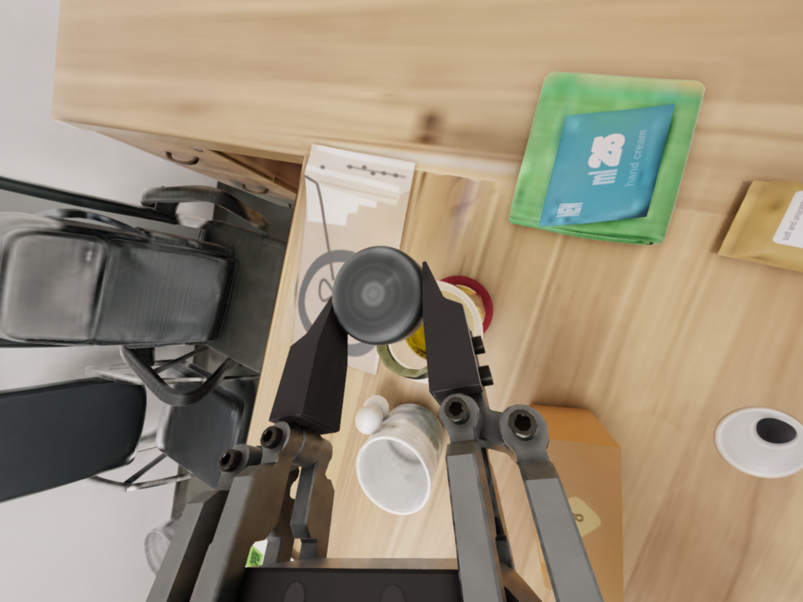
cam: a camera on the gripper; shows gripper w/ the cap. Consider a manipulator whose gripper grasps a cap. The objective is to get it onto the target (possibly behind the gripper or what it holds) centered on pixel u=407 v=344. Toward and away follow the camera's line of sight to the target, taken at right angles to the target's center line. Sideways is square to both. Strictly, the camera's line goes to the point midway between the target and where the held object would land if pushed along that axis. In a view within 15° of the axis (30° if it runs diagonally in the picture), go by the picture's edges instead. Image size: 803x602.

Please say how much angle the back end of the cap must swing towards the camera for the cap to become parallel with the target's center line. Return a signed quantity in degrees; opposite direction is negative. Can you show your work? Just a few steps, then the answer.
Leading end at (385, 297)
10 mm back along its center line: (376, 294)
If it were straight, that would be at (375, 297)
The difference has a component of 1.6 px closer to the camera
At about 2.31 px/mm, that's 1.6 / 2.31 = 0.7 mm
Its back end leans asin(0.7 / 10) = 4° that way, so its leading end points farther from the camera
Answer: -4
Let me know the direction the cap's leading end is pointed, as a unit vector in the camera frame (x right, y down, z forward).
[0.29, 0.08, 0.95]
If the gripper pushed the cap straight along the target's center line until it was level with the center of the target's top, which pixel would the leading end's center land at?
(401, 295)
